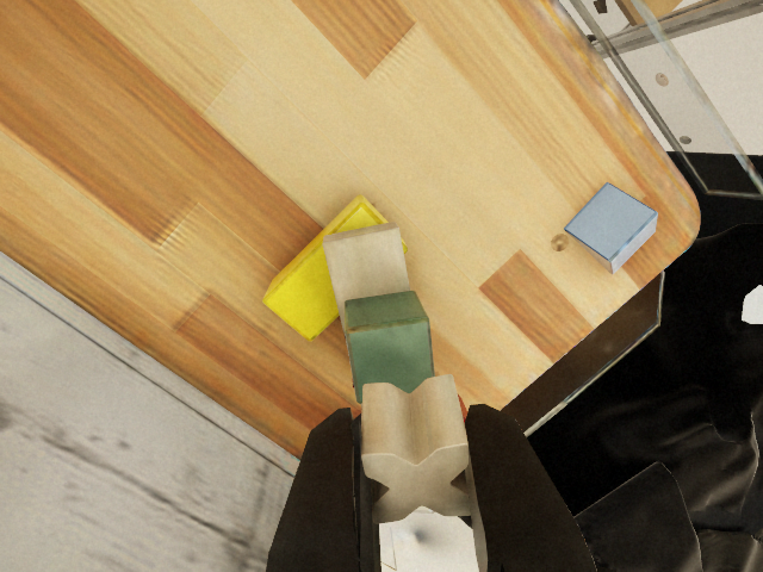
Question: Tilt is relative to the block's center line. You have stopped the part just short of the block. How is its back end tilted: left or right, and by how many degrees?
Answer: Left, 6.0°
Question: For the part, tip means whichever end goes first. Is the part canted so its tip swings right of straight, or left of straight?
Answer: Right
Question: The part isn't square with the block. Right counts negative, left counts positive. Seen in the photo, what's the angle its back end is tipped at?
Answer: 6.0°
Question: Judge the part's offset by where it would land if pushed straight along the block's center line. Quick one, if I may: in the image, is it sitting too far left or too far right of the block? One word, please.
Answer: right
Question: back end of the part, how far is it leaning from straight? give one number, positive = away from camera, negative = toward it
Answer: +7.7°
